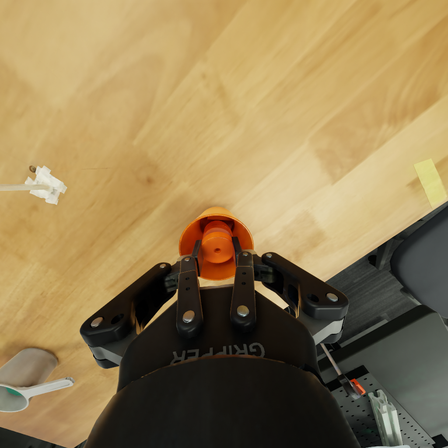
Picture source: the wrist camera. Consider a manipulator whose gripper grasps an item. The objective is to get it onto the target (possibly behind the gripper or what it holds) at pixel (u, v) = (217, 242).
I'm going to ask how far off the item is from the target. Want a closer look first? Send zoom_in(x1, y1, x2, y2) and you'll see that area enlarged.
zoom_in(170, 190, 270, 290)
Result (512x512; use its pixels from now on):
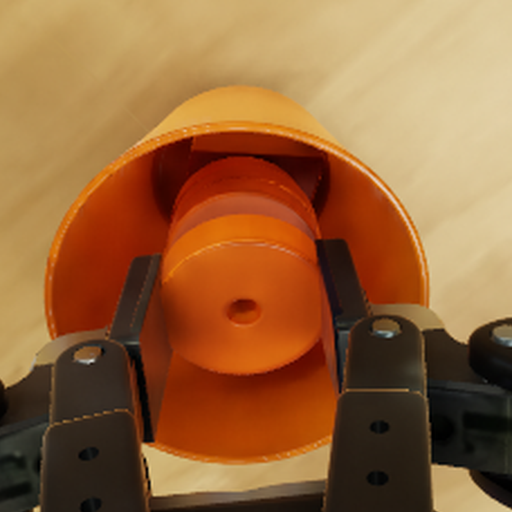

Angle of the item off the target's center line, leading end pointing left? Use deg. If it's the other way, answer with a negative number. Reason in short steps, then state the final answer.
Leading end at [243, 281]
10 mm back along its center line: [244, 312]
If it were straight, that would be at [243, 303]
The difference has a component of 1.6 px right
At about 4.82 px/mm, that's 1.6 / 4.82 = 0.3 mm
Its back end leans asin(0.3 / 10) = 2° that way, so its leading end points left
So: +2

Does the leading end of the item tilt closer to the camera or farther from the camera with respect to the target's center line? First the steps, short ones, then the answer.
If it were straight, the item would be seen about 27° from end-on
It's seen about 39° from end-on
Its back end leans 39 - 27 = 12° farther from the camera, so its leading end points closer to the camera
So: Closer

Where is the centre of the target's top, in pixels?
[244, 267]

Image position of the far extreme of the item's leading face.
[242, 344]

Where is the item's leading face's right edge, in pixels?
[327, 280]

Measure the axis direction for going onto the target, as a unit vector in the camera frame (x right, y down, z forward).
[-0.04, -0.33, 0.94]

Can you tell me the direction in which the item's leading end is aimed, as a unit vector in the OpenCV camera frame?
[-0.06, -0.52, 0.85]

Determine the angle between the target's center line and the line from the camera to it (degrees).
26

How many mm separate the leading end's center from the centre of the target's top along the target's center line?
7.4 mm

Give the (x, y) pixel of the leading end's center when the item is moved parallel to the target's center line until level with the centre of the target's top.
[243, 266]
